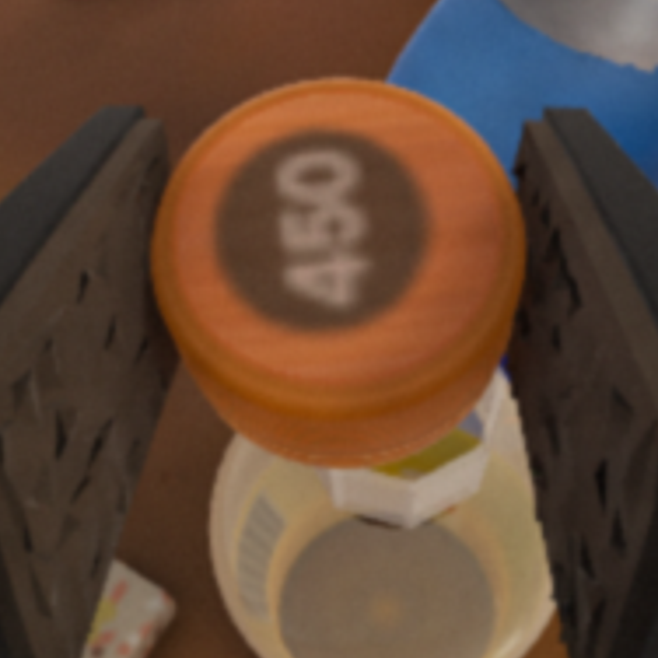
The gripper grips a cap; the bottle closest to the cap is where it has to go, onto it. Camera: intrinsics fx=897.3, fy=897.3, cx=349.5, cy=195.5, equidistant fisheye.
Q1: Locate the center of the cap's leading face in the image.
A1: (344, 311)
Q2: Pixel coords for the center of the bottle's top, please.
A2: (400, 390)
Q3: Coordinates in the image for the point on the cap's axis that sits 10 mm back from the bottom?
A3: (340, 270)
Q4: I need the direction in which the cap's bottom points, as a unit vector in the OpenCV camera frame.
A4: [0.03, 0.48, 0.88]
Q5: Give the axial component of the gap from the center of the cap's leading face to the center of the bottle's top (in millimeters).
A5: 23.6
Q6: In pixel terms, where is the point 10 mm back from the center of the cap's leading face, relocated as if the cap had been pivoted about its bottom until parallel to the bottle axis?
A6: (341, 255)
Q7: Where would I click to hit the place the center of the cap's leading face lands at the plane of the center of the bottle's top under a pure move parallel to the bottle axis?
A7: (350, 407)
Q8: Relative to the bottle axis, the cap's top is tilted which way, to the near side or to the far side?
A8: near side
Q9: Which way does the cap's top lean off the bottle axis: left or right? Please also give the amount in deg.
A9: 0°
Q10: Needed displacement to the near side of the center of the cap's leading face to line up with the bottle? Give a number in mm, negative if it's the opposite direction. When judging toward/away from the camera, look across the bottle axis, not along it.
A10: -2.2
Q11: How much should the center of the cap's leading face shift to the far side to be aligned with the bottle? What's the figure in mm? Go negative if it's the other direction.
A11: 2.2
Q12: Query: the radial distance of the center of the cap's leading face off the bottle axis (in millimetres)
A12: 6.5
